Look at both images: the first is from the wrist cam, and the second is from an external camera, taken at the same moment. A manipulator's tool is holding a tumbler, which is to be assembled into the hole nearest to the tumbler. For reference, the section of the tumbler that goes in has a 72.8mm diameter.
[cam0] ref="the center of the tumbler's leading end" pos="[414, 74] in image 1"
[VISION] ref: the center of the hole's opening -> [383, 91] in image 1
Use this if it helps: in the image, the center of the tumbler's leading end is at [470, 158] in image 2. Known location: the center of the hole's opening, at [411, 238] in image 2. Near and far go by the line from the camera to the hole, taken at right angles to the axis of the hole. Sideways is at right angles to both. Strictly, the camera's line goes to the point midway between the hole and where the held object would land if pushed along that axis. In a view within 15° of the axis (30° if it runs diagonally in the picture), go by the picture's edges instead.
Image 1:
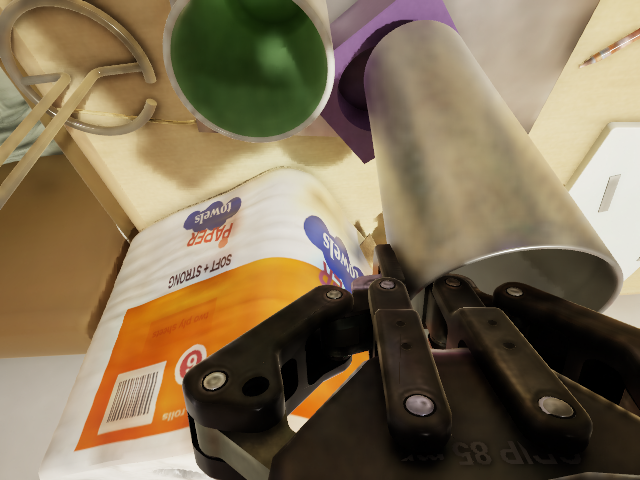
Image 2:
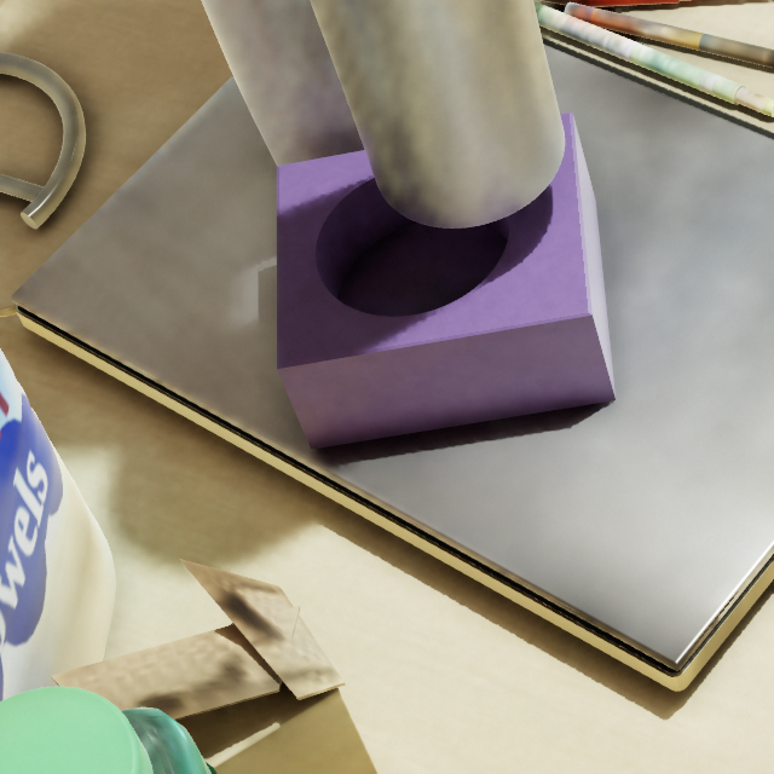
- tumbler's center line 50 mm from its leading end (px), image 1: [428, 112]
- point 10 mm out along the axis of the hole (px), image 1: [385, 98]
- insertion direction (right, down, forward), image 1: [-0.02, -0.76, 0.64]
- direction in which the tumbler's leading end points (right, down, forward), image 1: [-0.02, -0.76, 0.65]
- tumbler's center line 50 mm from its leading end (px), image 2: [442, 64]
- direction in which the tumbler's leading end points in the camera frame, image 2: [0.22, 0.61, 0.76]
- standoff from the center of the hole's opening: 25.0 mm
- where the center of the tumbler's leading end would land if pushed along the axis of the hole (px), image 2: [484, 202]
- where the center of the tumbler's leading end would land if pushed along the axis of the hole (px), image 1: [408, 57]
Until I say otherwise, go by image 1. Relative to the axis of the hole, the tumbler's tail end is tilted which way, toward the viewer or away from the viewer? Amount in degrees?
0°
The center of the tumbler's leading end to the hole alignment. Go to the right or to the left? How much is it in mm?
left, 24.6 mm
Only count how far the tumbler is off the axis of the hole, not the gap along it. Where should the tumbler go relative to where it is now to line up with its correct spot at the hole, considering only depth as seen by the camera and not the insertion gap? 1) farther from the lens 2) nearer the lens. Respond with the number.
1
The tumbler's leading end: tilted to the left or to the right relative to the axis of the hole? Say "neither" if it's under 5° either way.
neither
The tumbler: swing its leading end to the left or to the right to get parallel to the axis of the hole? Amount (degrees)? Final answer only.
0°
